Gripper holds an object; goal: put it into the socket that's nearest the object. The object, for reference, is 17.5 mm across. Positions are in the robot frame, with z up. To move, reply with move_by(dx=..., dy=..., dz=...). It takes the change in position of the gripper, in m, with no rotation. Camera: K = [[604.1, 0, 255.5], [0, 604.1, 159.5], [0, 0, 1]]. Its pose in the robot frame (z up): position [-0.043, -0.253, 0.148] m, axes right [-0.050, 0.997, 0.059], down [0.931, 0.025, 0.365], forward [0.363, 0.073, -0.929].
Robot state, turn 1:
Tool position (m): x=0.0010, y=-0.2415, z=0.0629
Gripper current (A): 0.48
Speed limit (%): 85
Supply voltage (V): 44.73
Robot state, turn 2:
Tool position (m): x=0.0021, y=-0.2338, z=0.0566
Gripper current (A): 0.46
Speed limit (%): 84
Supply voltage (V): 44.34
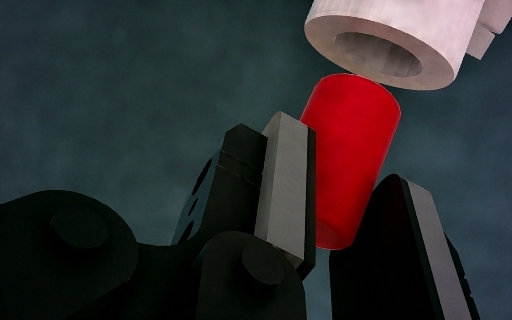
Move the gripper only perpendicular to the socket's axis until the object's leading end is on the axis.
move_by(dx=0.0001, dy=0.0002, dz=0.0000)
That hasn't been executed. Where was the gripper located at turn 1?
x=0.0010, y=-0.2415, z=0.0629
